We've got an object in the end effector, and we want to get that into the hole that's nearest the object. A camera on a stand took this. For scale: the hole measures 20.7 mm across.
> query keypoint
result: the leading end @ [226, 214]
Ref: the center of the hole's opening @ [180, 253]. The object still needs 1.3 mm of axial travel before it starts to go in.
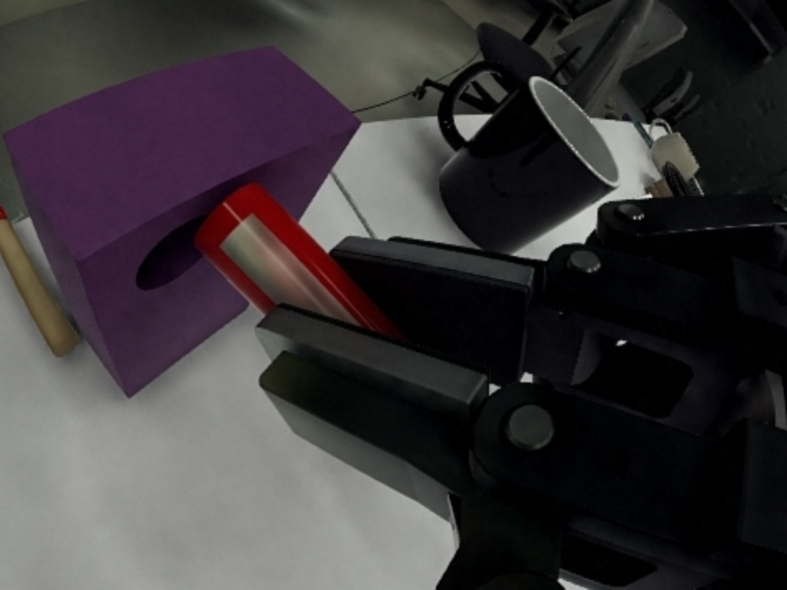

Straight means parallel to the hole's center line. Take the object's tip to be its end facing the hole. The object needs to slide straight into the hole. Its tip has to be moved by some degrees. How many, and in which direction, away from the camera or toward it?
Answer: 6 degrees, away from the camera.

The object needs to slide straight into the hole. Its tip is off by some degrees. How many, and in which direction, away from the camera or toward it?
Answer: 6 degrees, toward the camera.

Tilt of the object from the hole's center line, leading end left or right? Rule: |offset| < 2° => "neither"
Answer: Left

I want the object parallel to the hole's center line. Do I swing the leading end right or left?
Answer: Right

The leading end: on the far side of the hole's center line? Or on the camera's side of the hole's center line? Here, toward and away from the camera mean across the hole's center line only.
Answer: Camera's side
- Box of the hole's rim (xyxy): [135, 214, 222, 290]
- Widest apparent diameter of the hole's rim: 108 px
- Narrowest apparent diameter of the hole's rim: 40 px
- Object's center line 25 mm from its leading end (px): [322, 312]
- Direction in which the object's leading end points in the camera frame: [-0.70, -0.71, -0.09]
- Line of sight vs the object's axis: 74°
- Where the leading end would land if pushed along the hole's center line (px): [222, 209]
